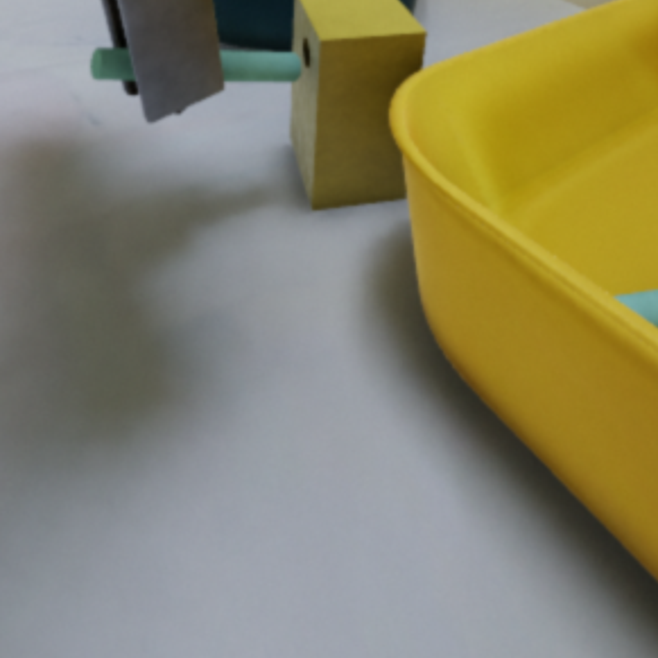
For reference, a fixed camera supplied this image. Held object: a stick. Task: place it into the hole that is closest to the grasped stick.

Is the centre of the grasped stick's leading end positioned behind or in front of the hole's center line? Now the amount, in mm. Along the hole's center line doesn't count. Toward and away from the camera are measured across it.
Hard to tell from this view: somewhere between 9.0 mm in front and 8.0 mm behind. A closer look or another angle would help.
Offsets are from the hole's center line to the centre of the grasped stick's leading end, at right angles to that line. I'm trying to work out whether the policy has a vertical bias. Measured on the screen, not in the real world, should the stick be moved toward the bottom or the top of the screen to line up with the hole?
Top
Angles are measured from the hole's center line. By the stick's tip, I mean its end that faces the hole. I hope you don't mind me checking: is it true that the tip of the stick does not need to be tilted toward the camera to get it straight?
No
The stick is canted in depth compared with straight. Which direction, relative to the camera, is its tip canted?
Away from the camera
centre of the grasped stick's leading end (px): (293, 67)
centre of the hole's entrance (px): (306, 52)
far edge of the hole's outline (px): (303, 53)
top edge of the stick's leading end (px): (292, 52)
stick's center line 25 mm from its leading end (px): (234, 66)
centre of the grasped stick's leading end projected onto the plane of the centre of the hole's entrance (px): (308, 65)
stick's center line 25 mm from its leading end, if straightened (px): (224, 73)
